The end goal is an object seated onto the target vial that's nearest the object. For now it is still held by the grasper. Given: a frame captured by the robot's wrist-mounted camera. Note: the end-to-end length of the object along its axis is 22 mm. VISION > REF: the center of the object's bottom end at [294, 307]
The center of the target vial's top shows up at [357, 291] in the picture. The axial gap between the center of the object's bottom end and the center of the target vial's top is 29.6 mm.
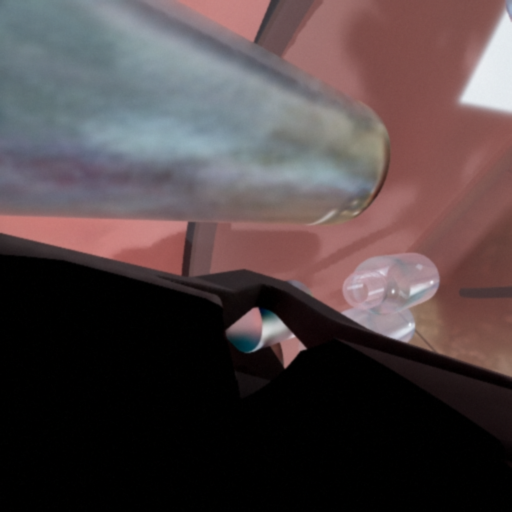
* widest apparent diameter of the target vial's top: 35 px
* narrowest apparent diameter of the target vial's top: 30 px
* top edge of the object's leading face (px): [287, 280]
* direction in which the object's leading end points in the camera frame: [0.72, -0.05, 0.69]
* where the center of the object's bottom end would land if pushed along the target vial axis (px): [346, 294]

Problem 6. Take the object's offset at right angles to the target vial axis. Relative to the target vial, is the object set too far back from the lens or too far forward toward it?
Too far back from the lens, 5 mm.

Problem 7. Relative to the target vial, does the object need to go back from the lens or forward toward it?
Forward toward the lens, 5 mm.
